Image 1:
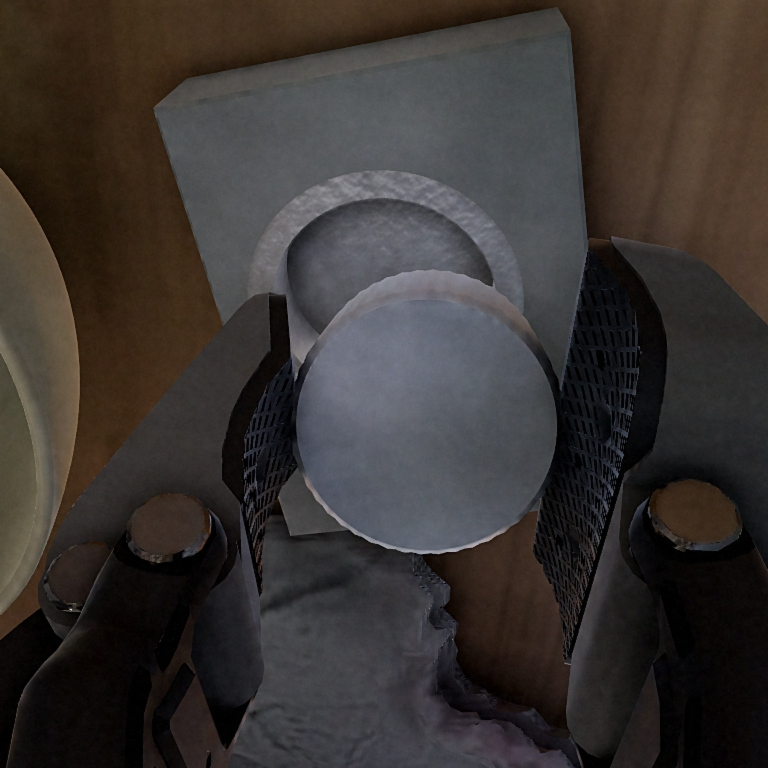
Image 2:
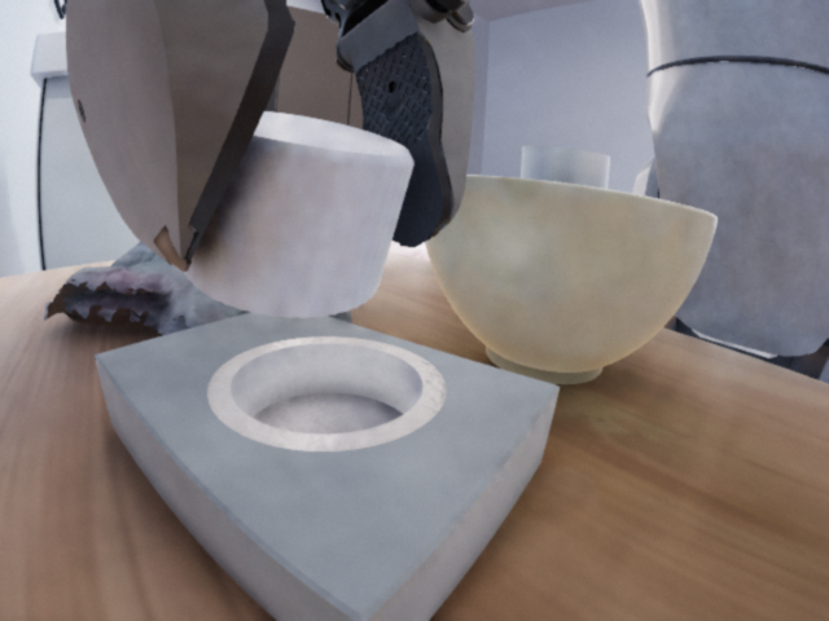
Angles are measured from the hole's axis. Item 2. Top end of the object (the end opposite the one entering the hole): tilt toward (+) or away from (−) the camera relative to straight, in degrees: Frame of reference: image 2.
16°
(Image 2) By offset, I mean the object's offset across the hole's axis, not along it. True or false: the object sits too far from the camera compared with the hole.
False
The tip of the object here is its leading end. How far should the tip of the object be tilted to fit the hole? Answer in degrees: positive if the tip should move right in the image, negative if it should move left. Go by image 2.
+9°
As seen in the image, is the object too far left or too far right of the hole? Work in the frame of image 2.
Too far left
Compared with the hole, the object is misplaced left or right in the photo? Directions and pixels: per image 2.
Left
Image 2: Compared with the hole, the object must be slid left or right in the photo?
Right
